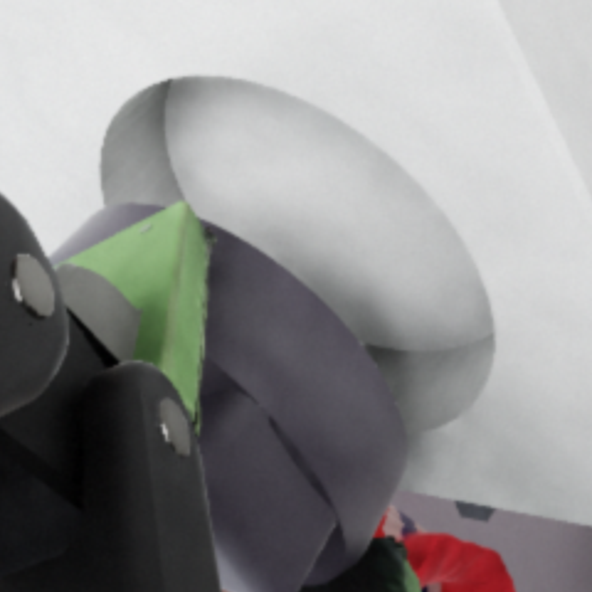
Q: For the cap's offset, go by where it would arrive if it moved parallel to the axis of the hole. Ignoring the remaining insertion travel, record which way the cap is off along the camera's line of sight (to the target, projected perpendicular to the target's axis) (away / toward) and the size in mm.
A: Away, 22.0 mm

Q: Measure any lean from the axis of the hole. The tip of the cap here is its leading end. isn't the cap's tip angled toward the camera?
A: yes
